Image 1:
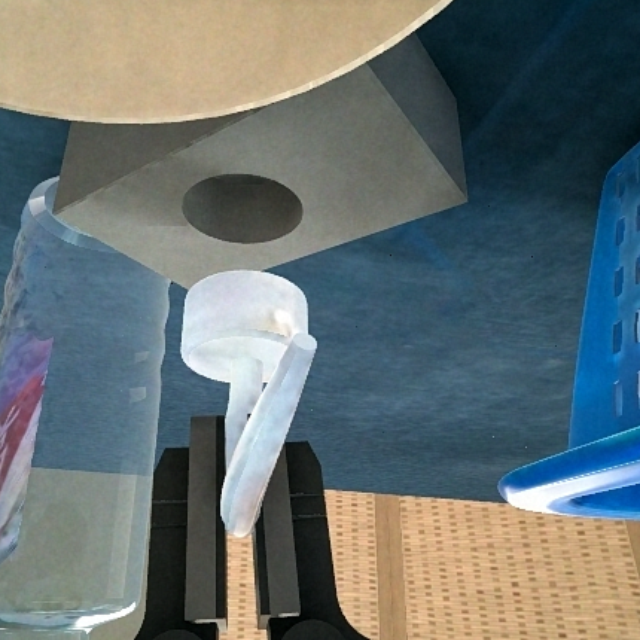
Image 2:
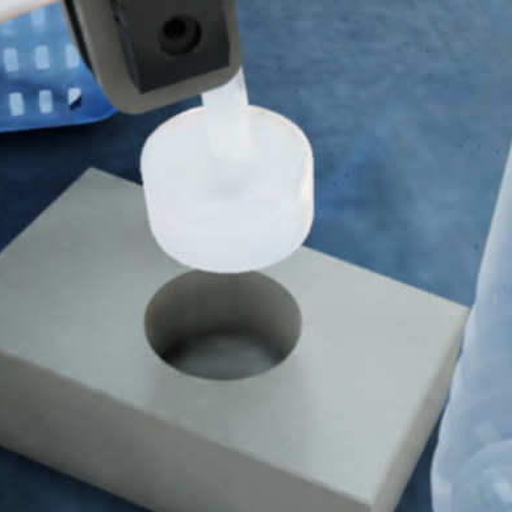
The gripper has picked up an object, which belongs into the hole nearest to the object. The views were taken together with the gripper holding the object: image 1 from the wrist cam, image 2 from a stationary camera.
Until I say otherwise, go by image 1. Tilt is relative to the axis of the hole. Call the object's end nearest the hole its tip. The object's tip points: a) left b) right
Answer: a

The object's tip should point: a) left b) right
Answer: b

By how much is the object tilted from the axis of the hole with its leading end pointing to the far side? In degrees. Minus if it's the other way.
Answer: +4

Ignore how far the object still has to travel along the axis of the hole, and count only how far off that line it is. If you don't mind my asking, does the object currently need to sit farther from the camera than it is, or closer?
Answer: closer

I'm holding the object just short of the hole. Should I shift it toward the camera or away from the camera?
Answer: I should shift it toward the camera.
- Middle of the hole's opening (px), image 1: [242, 211]
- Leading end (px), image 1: [246, 300]
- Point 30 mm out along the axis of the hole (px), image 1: [236, 313]
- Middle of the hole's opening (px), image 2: [224, 320]
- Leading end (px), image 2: [233, 221]
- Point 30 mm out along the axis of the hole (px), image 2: [224, 211]
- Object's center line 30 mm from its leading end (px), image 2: [220, 90]
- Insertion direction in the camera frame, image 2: [-0.13, 0.68, 0.72]
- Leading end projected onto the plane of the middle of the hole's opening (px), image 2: [231, 309]
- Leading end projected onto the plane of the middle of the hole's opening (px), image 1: [250, 217]

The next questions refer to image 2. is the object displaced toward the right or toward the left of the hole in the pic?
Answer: toward the right
